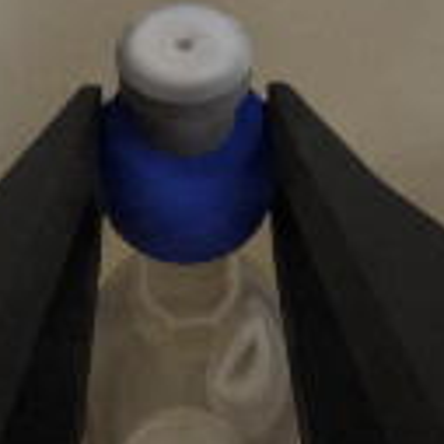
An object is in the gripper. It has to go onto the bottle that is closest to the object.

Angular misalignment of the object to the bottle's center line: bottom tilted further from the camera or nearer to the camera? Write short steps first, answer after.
Bottom at [186, 184]
30 mm back along its center line: [183, 44]
If it were straight, that would be at [187, 62]
The difference has a component of 18.9 px further from the camera
At about 6.0 px/mm, that's 18.9 / 6.0 = 3.2 mm
Its top leans asin(3.2 / 30) = 6° that way, so its bottom points nearer to the camera
=> Nearer

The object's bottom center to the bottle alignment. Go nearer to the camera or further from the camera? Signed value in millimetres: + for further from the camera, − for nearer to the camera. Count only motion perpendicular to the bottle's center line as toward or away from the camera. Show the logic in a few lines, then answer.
Bottom at [186, 184], bottle at [188, 273]
Gap along the axis ≈ 42.3 mm
Pushed straight on, it lands at [185, 299]
Its miss has a component of 26.0 px nearer to the camera
Scale that way ≈ 5.22 px/mm
Offset = 26.0 / 5.22 = 5.0 mm
=> 5.0

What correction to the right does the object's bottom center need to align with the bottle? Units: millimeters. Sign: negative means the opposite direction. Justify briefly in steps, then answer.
Bottom at [186, 184], bottle at [188, 273]
Gap along the axis ≈ 42.3 mm
Pushed straight on, it lands at [185, 299]
Its miss has a component of 3.6 px to the left
Scale that way ≈ 5.1 px/mm
Offset = 3.6 / 5.1 = 0.7 mm
=> 0.7
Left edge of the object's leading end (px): [101, 183]
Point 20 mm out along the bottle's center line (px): [189, 223]
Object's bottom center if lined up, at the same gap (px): [190, 156]
